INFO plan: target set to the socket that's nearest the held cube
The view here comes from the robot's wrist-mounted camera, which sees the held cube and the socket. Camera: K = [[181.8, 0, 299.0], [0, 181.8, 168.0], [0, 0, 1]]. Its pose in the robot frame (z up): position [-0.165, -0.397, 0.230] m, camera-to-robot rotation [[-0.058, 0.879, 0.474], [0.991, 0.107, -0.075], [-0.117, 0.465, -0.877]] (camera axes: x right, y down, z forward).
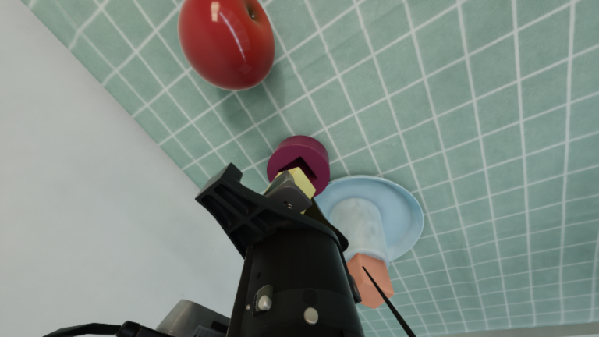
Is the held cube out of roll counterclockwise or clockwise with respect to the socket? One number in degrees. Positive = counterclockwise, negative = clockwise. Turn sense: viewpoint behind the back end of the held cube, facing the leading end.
-3
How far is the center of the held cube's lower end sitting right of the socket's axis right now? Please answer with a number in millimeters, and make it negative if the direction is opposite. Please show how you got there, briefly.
Leading end at [296, 181], socket at [297, 174]
Gap along the axis ≈ 22.7 mm
Pushed straight in, it lands at [299, 171]
Its miss has a component of 0.8 px right
Scale that way ≈ 0.81 px/mm
Offset = 0.8 / 0.81 = 1.0 mm
Final answer: +1.0
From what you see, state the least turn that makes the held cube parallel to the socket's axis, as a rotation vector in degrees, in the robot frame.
[-19, -16, 0]
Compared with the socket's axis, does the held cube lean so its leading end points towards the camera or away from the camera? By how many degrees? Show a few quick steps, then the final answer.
Leading end at [296, 181]
10 mm back along its center line: [292, 187]
If it were straight, that would be at [295, 186]
The difference has a component of 2.4 px away from the camera
At about 0.77 px/mm, that's 2.4 / 0.77 = 3.1 mm
Its back end leans asin(3.1 / 10) = 18° that way, so its leading end points towards the camera
Final answer: 18° towards
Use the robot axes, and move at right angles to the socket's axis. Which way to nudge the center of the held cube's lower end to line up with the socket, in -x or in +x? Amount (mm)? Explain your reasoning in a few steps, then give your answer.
Move right ≈ -1.0 mm, along [0.15, 0.99, 0.00]
Move away from the camera ≈ 4.5 mm, along [0.99, -0.15, 0.00]
x: -1.0 × 0.15 + 4.5 × 0.99 = 4.3 mm
Final answer: 4.3 mm +x
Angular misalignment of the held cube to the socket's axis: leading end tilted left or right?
Right
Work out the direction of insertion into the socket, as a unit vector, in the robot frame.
[0.00, 0.00, -1.00]
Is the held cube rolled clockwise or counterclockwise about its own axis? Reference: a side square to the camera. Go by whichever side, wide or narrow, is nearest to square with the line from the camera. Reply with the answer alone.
Clockwise
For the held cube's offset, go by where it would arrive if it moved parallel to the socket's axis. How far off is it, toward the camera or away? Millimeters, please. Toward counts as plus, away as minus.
+4.5 mm
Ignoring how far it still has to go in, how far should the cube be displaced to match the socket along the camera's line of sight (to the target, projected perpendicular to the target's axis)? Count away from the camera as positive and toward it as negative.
+4.5 mm
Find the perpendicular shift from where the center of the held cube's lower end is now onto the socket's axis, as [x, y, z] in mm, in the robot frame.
[4.3, -1.7, 0.0]
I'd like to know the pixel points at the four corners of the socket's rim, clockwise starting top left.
[277, 170], [300, 155], [318, 178], [295, 191]
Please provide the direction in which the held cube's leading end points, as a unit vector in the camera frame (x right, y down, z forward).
[0.44, -0.63, 0.64]
